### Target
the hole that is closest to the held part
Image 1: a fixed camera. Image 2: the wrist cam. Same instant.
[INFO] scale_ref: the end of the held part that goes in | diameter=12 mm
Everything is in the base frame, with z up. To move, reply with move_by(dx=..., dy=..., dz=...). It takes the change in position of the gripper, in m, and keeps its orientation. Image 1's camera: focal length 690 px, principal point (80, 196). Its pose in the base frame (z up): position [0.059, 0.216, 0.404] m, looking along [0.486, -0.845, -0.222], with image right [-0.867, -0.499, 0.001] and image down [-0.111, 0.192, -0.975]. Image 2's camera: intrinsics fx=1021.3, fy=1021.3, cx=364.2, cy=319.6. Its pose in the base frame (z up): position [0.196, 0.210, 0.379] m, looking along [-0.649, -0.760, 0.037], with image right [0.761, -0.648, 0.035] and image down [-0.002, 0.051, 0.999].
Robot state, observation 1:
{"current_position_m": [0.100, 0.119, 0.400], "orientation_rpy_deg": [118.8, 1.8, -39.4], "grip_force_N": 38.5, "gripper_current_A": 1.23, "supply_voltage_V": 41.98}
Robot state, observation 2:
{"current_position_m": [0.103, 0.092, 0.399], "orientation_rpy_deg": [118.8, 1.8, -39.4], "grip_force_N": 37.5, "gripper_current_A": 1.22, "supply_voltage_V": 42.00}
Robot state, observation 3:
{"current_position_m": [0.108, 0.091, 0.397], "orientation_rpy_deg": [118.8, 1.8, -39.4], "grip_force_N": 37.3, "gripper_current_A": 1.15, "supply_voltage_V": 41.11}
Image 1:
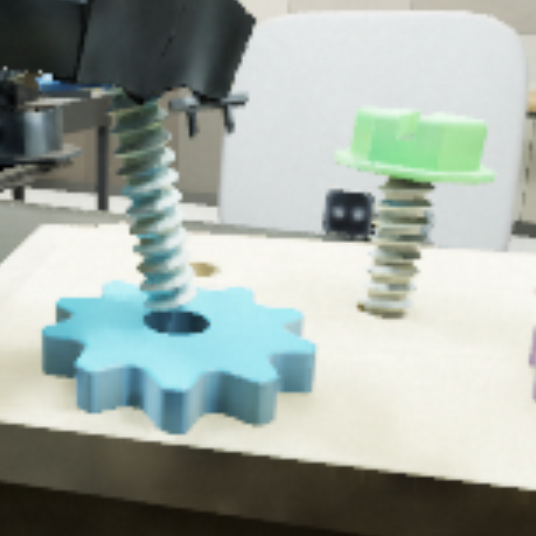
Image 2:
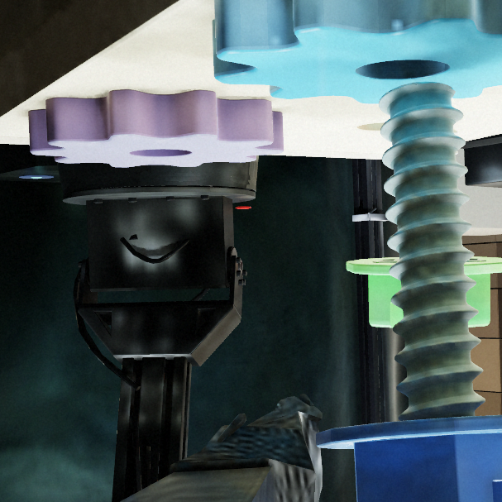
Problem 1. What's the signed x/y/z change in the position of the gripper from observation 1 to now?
[0.008, -0.028, -0.003]
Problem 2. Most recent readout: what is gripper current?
1.15 A
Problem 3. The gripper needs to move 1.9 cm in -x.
move_by(dx=-0.019, dy=0.000, dz=0.000)
